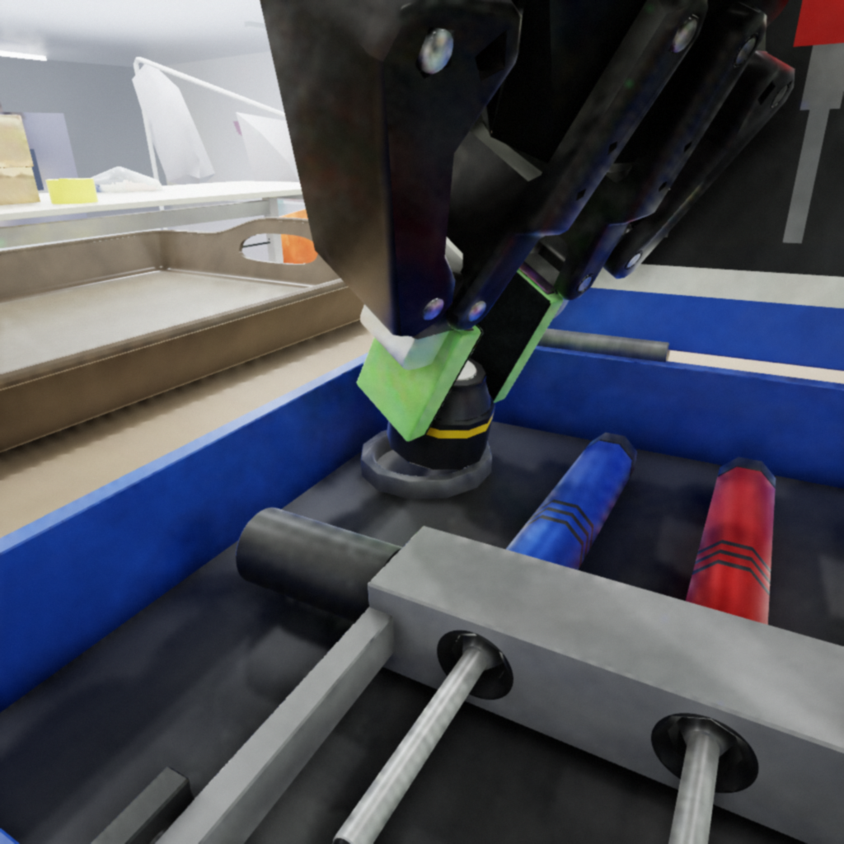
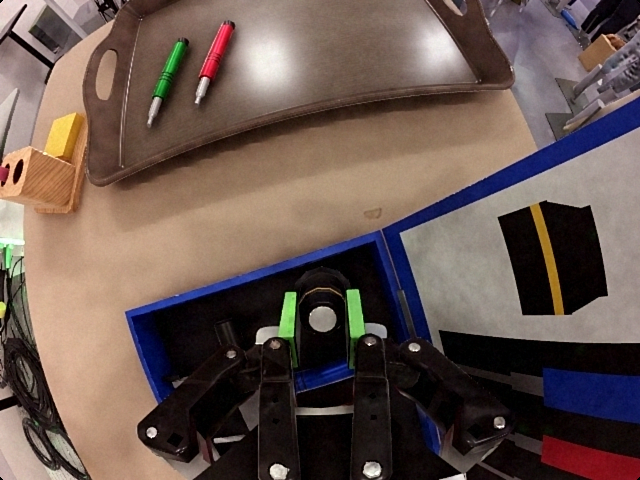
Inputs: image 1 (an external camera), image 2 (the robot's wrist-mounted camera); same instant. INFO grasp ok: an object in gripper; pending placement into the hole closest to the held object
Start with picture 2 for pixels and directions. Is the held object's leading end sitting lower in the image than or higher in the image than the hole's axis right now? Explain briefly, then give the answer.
Leading end at (322, 304), hole at (322, 296)
Gap along the axis ≈ 3.7 mm
Pushed straight in, it lands at (322, 303)
Its miss has a component of 6.6 px down in the image
Scale that way ≈ 1.54 px/mm
Offset = 6.6 / 1.54 = 4.3 mm
Answer: lower
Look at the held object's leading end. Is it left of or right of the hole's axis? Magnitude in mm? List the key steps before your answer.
Leading end at (322, 304), hole at (322, 296)
Gap along the axis ≈ 3.7 mm
Pushed straight in, it lands at (322, 303)
Its miss has a component of 0.1 px right
Scale that way ≈ 1.56 px/mm
Offset = 0.1 / 1.56 = 0.1 mm
Answer: right, 0.1 mm
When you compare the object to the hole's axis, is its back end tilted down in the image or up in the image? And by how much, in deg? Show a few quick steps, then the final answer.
Leading end at (322, 304)
20 mm back along its center line: (322, 316)
If it were straight, that would be at (322, 309)
The difference has a component of 7.2 px down in the image
At about 1.75 px/mm, that's 7.2 / 1.75 = 4.1 mm
Its back end leans asin(4.1 / 20) = 12° that way, so its leading end points up in the image
Answer: down, 12°
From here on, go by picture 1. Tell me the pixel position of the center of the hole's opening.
(425, 449)
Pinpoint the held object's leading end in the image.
(435, 442)
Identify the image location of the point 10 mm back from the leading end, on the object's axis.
(441, 413)
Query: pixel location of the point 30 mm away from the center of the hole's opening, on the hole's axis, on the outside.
(423, 352)
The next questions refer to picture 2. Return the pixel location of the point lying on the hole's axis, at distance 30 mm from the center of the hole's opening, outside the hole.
(321, 303)
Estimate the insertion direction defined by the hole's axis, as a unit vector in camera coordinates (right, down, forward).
[0.03, 0.10, 1.00]
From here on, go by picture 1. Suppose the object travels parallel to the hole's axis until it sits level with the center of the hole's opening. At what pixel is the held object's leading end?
(436, 453)
